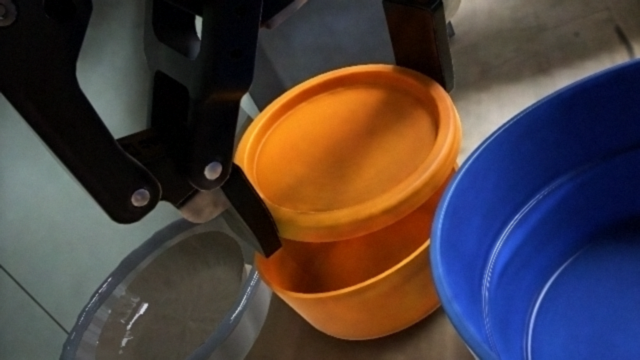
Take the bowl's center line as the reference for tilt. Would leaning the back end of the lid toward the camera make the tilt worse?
Yes

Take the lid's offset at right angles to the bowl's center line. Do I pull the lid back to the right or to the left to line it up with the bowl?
left

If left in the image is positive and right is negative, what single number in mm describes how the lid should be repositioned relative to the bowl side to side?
+7.3 mm

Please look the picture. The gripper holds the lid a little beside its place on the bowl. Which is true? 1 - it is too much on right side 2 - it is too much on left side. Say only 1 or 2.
1

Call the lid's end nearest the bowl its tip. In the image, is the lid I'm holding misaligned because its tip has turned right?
No

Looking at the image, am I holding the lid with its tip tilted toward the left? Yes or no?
Yes

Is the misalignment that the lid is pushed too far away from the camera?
Yes

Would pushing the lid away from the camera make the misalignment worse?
Yes
